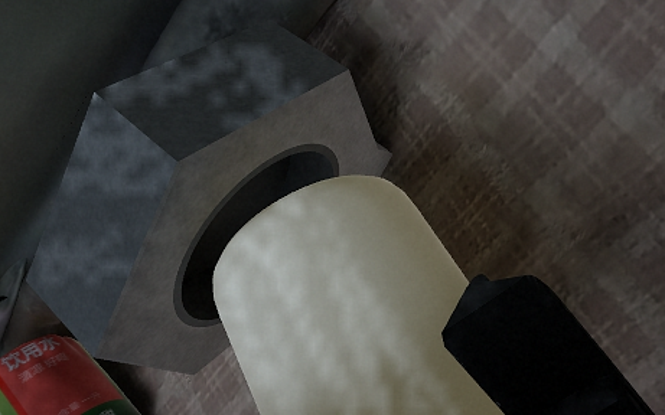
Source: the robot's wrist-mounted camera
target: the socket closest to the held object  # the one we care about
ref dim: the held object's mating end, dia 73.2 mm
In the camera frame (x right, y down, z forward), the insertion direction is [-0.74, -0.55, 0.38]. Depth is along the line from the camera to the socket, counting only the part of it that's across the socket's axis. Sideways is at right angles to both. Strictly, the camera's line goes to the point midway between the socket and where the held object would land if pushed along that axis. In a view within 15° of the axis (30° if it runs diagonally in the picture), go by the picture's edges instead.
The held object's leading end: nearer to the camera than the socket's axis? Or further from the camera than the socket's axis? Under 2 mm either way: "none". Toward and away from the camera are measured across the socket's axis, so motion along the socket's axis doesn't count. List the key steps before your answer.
Leading end at (306, 236), socket at (264, 238)
Gap along the axis ≈ 22.2 mm
Pushed straight in, it lands at (261, 200)
Its miss has a component of 26.8 px nearer to the camera
Scale that way ≈ 1.22 px/mm
Offset = 26.8 / 1.22 = 22.0 mm
=> nearer

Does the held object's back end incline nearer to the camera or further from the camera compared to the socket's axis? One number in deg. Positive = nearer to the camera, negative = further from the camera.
5

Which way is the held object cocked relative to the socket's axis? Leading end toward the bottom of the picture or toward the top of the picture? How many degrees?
up, 20 degrees

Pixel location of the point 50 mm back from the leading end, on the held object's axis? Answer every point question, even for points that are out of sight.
(378, 367)

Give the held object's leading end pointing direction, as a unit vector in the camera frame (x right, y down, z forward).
[-0.47, -0.74, 0.48]

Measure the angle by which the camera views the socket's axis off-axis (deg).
64 degrees

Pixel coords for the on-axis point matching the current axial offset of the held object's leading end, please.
(306, 272)
